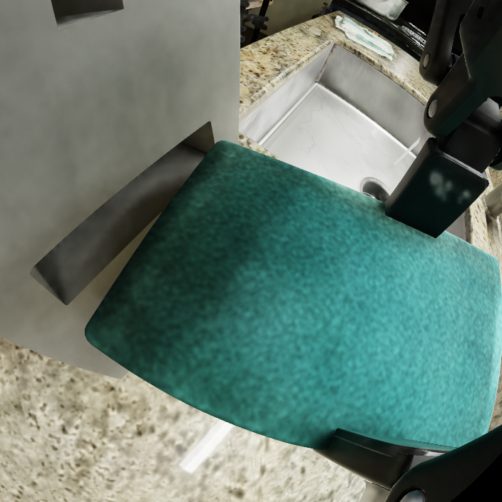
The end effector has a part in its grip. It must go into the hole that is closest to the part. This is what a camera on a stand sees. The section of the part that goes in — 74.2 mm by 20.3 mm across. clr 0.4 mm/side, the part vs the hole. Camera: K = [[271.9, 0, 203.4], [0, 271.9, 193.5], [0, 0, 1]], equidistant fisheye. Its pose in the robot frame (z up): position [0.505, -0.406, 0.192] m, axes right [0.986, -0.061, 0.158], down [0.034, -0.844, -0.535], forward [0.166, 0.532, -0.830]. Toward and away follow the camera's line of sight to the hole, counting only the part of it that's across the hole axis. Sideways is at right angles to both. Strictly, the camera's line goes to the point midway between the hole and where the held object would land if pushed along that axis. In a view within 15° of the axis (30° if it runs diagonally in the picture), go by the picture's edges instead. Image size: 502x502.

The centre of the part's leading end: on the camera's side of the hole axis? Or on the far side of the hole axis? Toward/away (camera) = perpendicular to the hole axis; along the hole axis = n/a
Far side
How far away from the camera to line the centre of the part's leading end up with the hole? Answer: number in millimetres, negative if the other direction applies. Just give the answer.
-3
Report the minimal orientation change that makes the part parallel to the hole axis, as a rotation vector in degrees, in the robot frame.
[-2, -7, -10]
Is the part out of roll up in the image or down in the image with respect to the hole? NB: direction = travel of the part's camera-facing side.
Down
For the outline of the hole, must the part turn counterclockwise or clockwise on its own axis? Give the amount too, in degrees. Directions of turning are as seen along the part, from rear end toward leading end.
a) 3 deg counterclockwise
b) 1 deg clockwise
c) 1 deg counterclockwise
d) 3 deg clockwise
d
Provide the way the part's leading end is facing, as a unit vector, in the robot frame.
[-0.85, 0.50, -0.16]
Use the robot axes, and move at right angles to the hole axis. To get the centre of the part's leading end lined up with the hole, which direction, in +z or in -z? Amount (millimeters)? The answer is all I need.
+z, 4 mm
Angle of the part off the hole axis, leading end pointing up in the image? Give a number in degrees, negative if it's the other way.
-6
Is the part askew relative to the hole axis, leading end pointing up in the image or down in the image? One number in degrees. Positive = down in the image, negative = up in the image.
6
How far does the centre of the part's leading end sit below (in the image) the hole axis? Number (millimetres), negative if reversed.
4
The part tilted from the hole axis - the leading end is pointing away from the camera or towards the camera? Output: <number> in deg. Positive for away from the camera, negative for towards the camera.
-10
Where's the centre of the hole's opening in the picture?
(143, 201)
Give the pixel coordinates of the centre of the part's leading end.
(163, 230)
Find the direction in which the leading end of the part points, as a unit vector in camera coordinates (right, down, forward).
[-0.89, -0.37, 0.26]
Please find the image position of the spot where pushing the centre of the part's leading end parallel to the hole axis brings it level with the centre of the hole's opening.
(140, 215)
